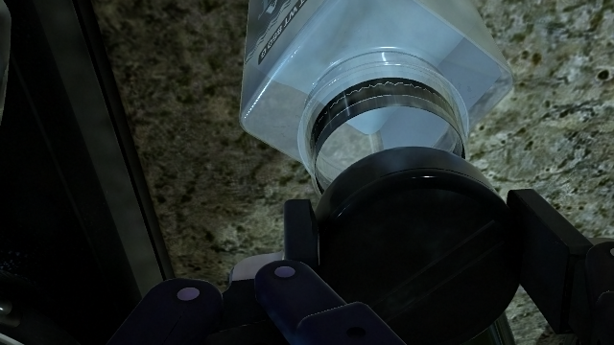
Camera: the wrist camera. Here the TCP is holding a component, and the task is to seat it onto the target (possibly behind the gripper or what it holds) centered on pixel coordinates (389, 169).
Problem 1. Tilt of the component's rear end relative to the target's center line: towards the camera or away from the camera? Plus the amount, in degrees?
16.1° towards
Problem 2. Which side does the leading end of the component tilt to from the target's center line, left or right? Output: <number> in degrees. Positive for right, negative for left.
-4.3
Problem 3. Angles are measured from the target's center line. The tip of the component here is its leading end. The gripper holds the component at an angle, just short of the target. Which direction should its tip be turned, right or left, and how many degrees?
Right, 4.3 degrees
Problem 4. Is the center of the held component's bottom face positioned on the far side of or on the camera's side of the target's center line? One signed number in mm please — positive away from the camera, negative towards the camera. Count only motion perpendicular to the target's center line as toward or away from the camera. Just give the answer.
+6.0
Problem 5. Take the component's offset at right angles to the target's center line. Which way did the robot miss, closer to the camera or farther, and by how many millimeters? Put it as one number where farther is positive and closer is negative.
+6.0 mm
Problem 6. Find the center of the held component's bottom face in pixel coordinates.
x=405, y=235
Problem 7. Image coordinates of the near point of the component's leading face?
x=383, y=148
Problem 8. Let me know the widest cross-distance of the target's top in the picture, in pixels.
161
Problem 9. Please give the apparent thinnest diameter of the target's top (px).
122
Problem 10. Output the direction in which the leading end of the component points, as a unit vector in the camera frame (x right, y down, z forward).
[-0.04, -0.39, 0.92]
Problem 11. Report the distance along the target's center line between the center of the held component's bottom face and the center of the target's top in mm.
22.7 mm
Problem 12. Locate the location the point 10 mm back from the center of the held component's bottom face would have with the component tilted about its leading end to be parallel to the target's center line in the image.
x=411, y=261
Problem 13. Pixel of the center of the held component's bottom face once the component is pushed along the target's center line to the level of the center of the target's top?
x=393, y=183
